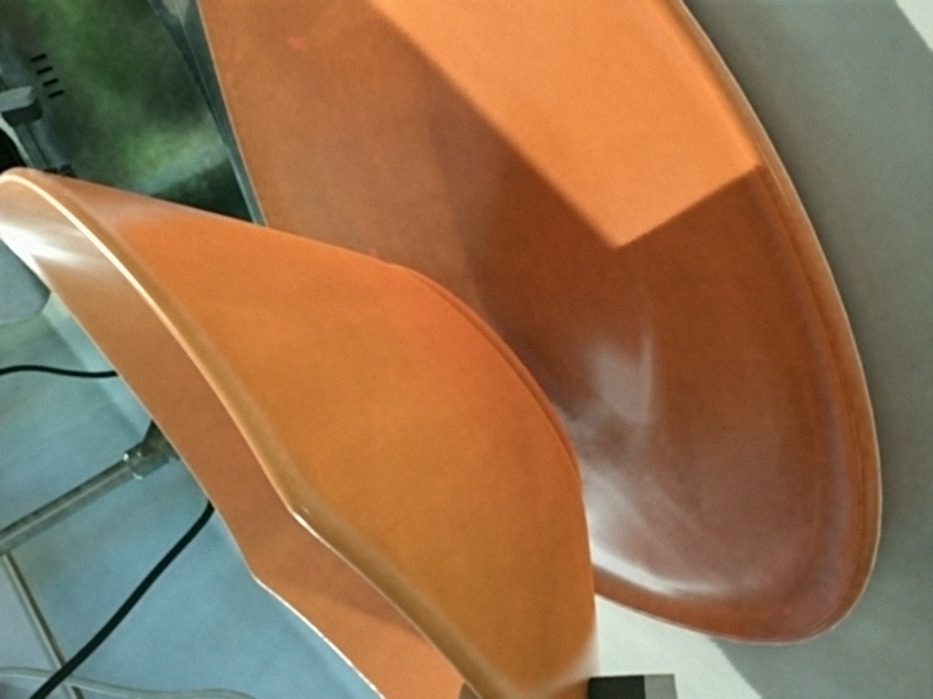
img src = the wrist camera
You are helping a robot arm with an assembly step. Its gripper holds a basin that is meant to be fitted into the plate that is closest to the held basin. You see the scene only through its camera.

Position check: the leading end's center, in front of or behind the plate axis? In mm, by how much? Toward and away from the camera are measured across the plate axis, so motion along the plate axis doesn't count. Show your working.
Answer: Leading end at x=462, y=395, plate at x=438, y=278
Gap along the axis ≈ 16.8 mm
Pushed straight in, it lands at x=508, y=363
Its miss has a component of 10.9 px toward the viewer
Scale that way ≈ 1.63 px/mm
Offset = 10.9 / 1.63 = 6.7 mm
Answer: in front, 6.7 mm
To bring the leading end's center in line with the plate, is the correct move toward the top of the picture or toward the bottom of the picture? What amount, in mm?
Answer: up, 30.4 mm
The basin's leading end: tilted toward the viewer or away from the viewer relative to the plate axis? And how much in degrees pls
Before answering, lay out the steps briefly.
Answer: Leading end at x=462, y=395
50 mm back along its center line: x=314, y=522
If it were straight, that would be at x=306, y=508
The difference has a component of 1.4 px away from the viewer
At about 0.81 px/mm, that's 1.4 / 0.81 = 1.7 mm
Its back end leans asin(1.7 / 50) = 2° that way, so its leading end points toward the viewer
Answer: toward, 2°
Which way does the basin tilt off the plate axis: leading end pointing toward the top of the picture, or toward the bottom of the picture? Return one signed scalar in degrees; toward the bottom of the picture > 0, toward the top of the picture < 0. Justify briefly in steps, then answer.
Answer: Leading end at x=462, y=395
50 mm back along its center line: x=314, y=522
If it were straight, that would be at x=306, y=508
The difference has a component of 16.5 px toward the bottom of the picture
At about 4.17 px/mm, that's 16.5 / 4.17 = 4.0 mm
Its back end leans asin(4.0 / 50) = 5° that way, so its leading end points toward the top of the picture
Answer: -5
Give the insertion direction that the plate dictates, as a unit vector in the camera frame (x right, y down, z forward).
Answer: [0.74, -0.51, 0.43]
